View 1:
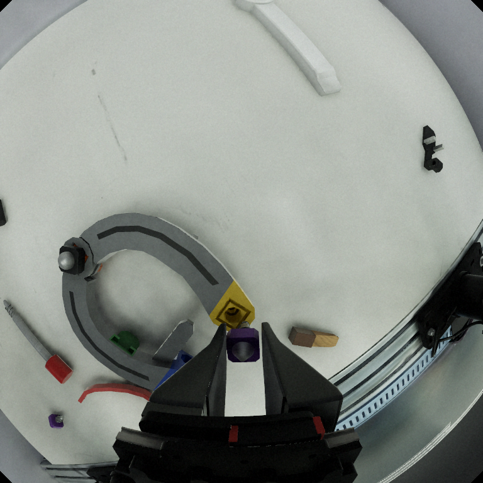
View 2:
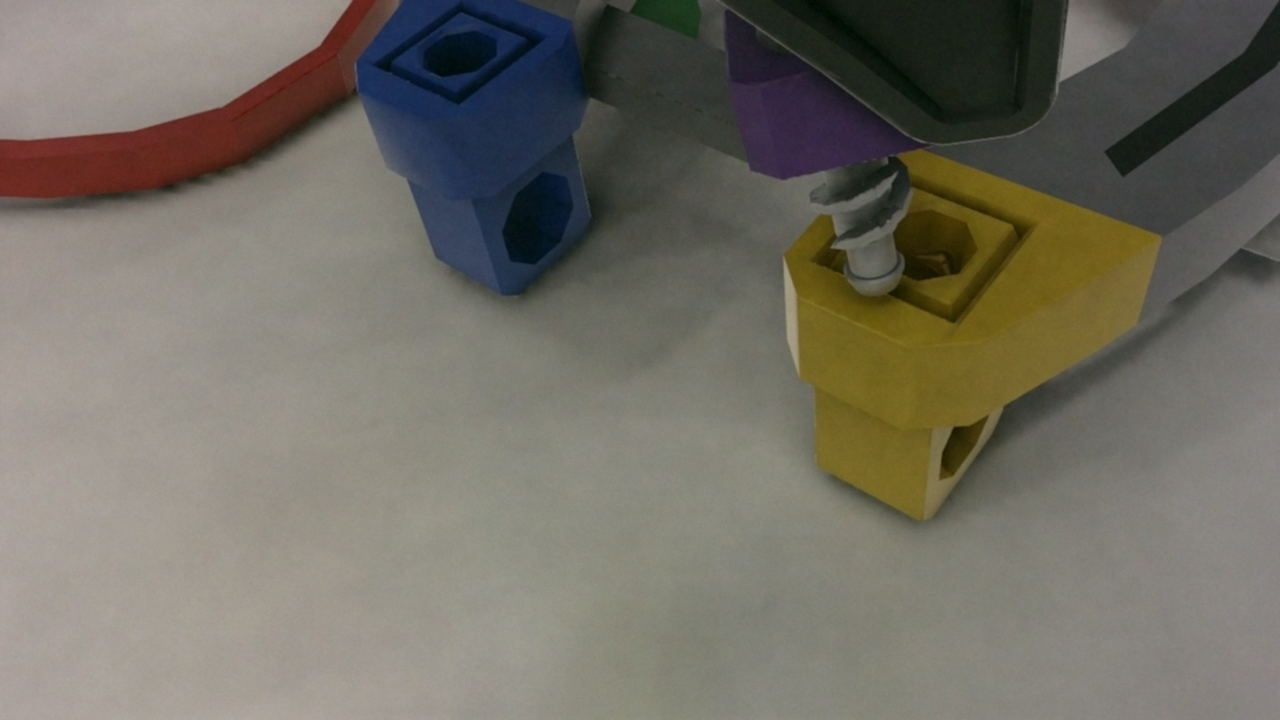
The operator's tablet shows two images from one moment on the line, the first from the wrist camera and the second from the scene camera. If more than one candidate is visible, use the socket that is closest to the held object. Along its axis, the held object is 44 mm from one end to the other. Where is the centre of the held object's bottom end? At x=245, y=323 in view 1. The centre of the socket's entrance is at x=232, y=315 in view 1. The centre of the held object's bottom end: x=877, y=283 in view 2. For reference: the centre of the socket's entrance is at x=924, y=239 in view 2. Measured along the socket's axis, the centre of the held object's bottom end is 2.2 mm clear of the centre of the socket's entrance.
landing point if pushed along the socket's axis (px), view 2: x=876, y=296

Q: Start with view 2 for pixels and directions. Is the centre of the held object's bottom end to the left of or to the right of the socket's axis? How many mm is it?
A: left, 5.3 mm

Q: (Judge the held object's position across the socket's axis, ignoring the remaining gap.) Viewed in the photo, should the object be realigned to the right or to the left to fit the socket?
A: Right
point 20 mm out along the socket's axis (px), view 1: x=234, y=325

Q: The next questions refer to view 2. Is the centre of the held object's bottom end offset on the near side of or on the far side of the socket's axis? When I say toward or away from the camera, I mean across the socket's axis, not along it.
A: near side

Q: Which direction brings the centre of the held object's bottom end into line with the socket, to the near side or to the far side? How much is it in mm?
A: far side, 9.9 mm
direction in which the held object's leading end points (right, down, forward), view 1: [0.05, -0.19, 0.98]
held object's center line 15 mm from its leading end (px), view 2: x=857, y=177
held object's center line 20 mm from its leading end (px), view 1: x=243, y=338
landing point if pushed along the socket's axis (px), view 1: x=244, y=322
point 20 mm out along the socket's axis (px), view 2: x=934, y=108

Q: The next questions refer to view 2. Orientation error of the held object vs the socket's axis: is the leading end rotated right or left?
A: right

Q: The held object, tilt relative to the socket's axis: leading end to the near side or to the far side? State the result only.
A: near side

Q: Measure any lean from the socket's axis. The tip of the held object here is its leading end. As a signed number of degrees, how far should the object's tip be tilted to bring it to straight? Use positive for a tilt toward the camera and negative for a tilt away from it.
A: -7°

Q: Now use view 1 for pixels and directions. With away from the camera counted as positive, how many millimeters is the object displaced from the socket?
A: 8.0 mm

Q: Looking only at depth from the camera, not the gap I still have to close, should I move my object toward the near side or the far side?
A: Toward the near side.

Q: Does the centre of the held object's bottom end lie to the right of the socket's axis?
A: yes
